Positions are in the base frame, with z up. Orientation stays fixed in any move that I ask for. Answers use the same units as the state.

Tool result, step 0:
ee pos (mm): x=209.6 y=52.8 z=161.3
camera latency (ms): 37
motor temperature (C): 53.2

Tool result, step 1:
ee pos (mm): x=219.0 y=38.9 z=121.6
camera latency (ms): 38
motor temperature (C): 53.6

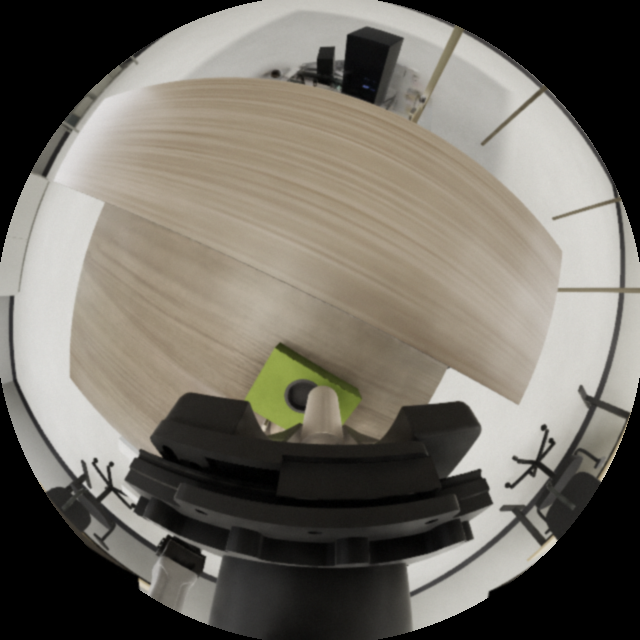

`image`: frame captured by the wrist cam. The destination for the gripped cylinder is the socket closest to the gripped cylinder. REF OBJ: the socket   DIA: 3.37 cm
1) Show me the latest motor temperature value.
53.6 C
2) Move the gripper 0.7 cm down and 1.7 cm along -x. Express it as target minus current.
x=-17.0 y=0.0 z=-7.0
